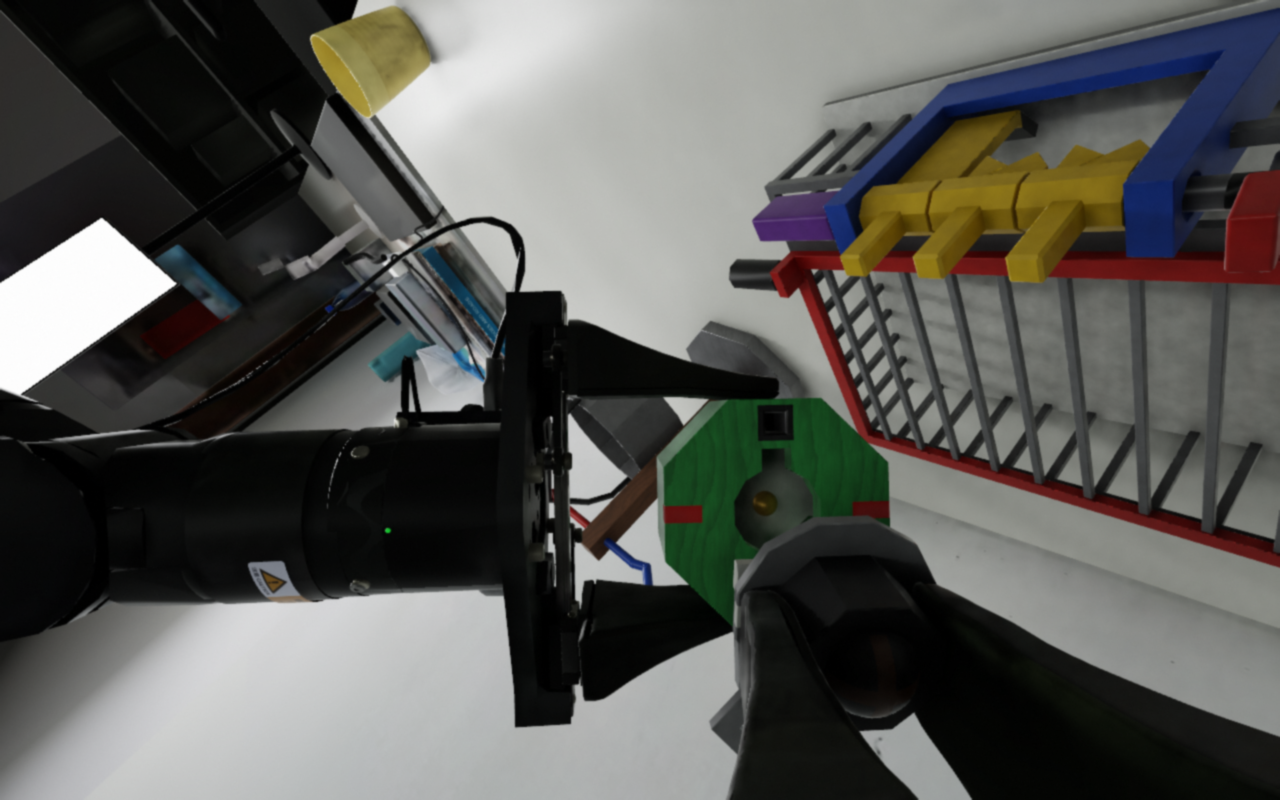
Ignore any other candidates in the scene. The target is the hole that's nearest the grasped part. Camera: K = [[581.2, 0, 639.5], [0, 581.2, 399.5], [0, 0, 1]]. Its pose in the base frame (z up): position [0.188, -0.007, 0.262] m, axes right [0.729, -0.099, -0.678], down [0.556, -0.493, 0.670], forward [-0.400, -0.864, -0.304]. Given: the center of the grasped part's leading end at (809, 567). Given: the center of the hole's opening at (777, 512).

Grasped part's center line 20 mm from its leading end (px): (844, 626)
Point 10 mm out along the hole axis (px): (786, 518)
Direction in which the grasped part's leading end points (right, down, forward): [-0.05, -0.29, 0.95]
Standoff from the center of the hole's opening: 0.038 m
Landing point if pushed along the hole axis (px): (768, 532)
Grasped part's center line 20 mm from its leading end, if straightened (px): (842, 595)
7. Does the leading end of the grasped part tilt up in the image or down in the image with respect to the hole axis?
Up
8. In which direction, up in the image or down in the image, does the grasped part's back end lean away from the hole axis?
Down
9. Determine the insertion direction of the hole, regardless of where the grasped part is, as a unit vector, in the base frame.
[-0.40, -0.87, -0.28]
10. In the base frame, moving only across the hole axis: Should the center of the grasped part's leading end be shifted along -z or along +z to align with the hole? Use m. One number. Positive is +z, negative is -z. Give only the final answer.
-0.006
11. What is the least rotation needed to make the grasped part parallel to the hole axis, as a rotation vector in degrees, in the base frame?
[-12, 1, 14]
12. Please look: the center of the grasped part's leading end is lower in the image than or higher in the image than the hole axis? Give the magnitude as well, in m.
0.006 m lower
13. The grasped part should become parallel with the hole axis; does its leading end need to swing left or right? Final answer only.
Right
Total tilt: 18°
